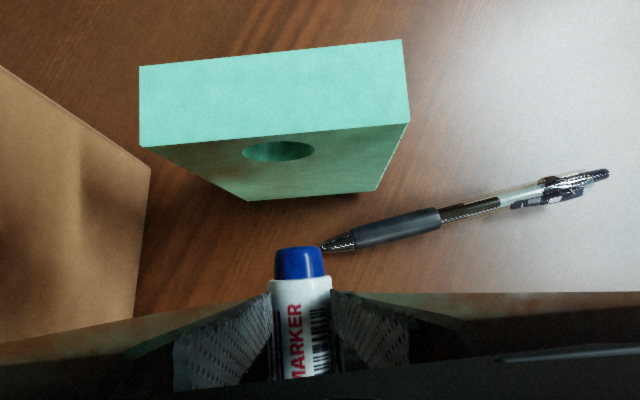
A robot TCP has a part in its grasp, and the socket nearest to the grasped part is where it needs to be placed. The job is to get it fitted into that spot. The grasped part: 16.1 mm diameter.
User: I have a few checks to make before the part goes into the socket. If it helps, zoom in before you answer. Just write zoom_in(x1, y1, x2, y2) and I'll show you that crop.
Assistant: zoom_in(90, 50, 440, 400)
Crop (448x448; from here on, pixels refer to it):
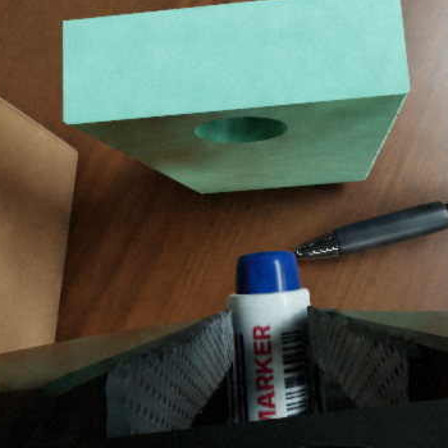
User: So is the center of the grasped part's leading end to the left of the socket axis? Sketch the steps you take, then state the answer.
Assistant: Leading end at [265, 252], socket at [241, 131]
Gap along the axis ≈ 24.6 mm
Pushed straight in, it lands at [257, 132]
Its miss has a component of 15.7 px to the right
Scale that way ≈ 4.89 px/mm
Offset = 15.7 / 4.89 = 3.2 mm
Final answer: No
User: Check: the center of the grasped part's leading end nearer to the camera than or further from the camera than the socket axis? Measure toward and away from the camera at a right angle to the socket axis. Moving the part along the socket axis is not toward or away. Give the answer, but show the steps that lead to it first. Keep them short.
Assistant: Leading end at [265, 252], socket at [241, 131]
Gap along the axis ≈ 24.6 mm
Pushed straight in, it lands at [257, 132]
Its miss has a component of 2.6 px further from the camera
Scale that way ≈ 1.32 px/mm
Offset = 2.6 / 1.32 = 2.0 mm
Final answer: Further
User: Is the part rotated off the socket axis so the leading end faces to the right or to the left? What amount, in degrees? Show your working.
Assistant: Leading end at [265, 252]
20 mm back along its center line: [272, 355]
If it were straight, that would be at [271, 355]
The difference has a component of 0.5 px to the right
At about 5.16 px/mm, that's 0.5 / 5.16 = 0.1 mm
Its tail end leans asin(0.1 / 20) = 0° that way
Final answer: 0°
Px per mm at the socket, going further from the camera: 1.4
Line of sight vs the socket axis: 74°
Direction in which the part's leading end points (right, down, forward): [-0.08, -0.99, 0.15]
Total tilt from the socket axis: 1°
